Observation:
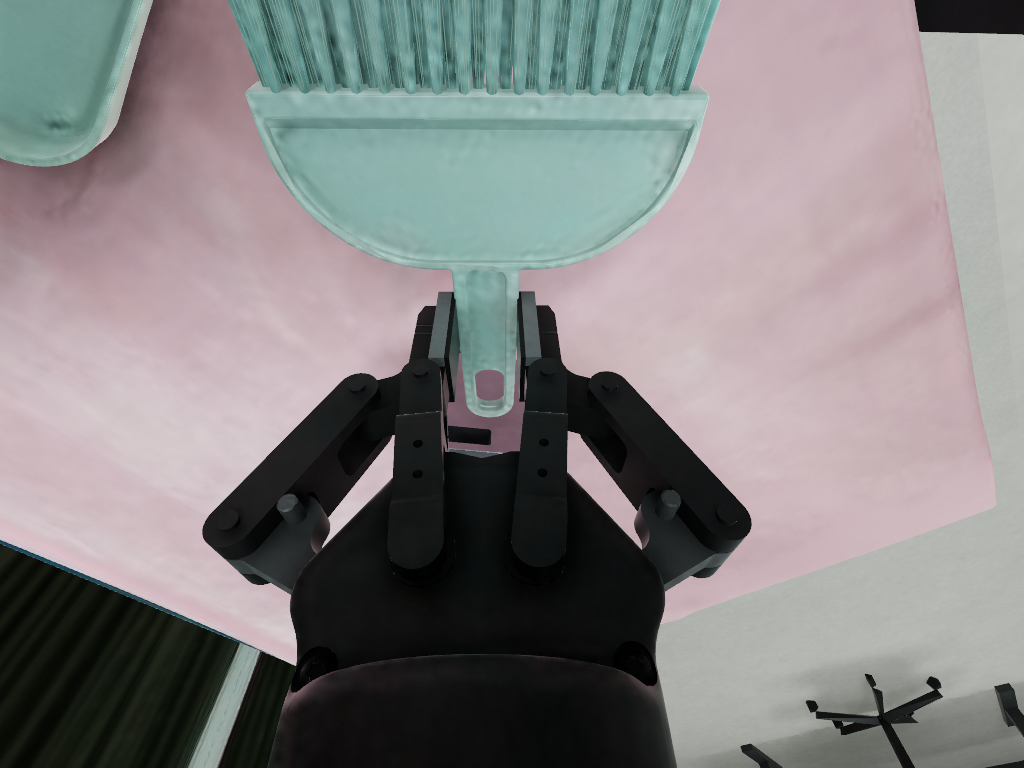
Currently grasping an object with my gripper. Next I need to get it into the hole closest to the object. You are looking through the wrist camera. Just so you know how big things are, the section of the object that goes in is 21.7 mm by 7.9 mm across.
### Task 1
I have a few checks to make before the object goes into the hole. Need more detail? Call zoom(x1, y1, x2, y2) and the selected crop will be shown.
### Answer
zoom(390, 240, 650, 500)
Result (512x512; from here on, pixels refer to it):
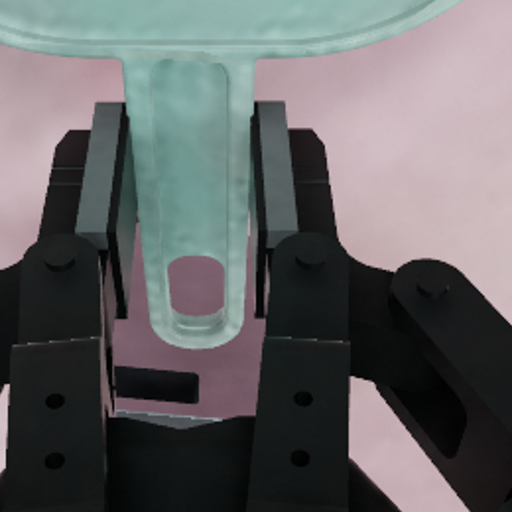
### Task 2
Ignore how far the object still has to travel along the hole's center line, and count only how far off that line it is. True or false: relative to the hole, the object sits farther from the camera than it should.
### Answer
False
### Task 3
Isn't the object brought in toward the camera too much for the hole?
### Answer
Yes
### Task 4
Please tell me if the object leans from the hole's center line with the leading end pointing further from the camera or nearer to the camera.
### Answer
further
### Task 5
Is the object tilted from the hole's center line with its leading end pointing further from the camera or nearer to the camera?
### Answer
further
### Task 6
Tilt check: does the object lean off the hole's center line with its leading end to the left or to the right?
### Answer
right
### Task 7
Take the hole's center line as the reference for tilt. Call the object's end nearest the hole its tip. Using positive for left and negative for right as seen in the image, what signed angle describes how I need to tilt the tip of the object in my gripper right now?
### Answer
8°
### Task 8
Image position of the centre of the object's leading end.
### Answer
(197, 338)
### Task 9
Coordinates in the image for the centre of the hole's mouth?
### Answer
(150, 384)
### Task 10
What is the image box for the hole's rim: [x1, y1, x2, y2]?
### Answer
[99, 364, 199, 404]
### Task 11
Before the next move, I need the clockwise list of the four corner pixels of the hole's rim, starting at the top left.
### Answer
(103, 364), (199, 373), (198, 404), (99, 395)
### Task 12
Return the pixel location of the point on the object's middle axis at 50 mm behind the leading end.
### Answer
(192, 174)
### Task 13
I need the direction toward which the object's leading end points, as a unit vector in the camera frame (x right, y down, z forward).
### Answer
[-0.01, 0.69, 0.72]
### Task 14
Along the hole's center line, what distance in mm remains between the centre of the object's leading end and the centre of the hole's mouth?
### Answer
27.1 mm
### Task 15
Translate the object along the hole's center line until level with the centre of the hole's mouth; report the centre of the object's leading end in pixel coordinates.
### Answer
(184, 419)
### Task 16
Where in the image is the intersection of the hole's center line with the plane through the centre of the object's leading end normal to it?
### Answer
(161, 304)
